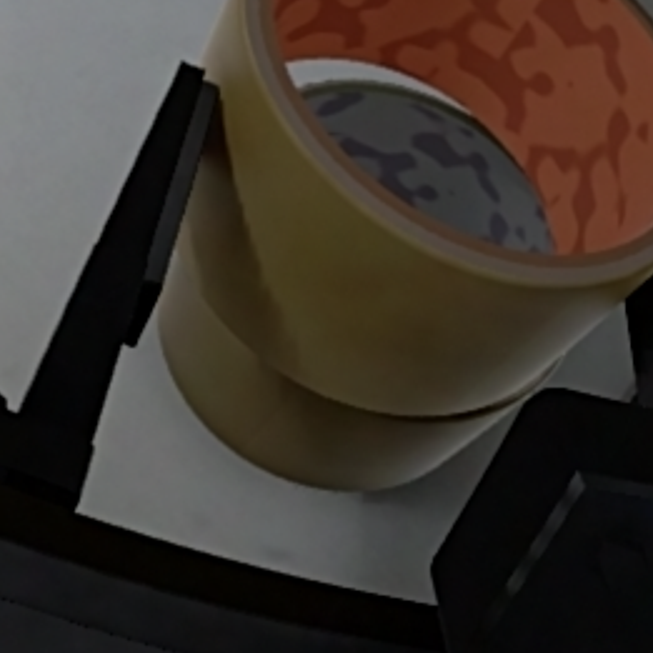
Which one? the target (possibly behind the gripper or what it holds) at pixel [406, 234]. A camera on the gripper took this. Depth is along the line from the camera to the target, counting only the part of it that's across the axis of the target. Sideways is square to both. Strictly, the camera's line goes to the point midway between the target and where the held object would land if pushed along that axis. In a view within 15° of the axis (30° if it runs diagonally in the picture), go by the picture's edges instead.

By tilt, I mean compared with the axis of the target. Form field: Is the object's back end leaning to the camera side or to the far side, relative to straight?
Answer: The back end leans 2° to the far side.
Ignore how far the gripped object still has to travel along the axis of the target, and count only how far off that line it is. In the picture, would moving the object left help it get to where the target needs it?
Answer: No
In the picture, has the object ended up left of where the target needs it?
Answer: Yes
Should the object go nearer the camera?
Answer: No
